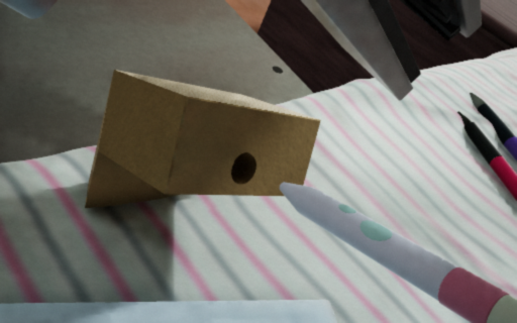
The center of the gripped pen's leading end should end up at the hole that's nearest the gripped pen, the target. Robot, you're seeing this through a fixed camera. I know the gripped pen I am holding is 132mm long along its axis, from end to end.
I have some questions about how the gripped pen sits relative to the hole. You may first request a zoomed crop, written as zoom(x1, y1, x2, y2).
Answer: zoom(170, 50, 360, 240)
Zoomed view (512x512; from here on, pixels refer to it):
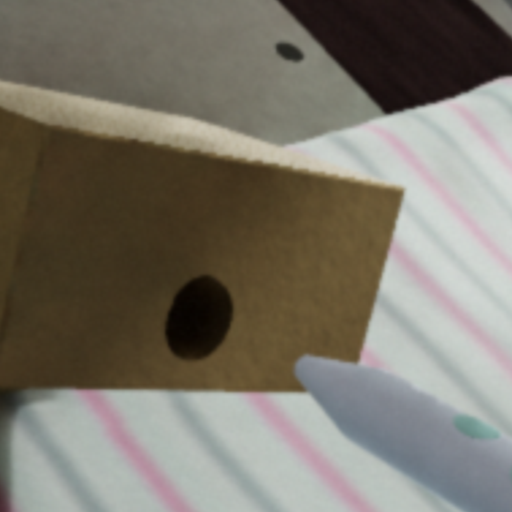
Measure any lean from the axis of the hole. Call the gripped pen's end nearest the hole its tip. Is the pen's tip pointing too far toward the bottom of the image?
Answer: No
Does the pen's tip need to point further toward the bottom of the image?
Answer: Yes
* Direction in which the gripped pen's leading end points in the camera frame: [-0.58, -0.33, 0.75]
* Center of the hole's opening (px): (199, 318)
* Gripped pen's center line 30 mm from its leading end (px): (485, 474)
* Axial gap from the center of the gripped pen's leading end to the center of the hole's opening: 20.2 mm
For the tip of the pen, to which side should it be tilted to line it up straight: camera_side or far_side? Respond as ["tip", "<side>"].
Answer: ["tip", "camera_side"]
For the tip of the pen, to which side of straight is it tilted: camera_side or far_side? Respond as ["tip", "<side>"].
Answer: ["tip", "far_side"]
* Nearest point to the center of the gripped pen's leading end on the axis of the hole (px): (306, 370)
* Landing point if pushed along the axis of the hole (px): (197, 315)
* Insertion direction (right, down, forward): [-0.65, -0.29, 0.71]
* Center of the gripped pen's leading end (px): (304, 367)
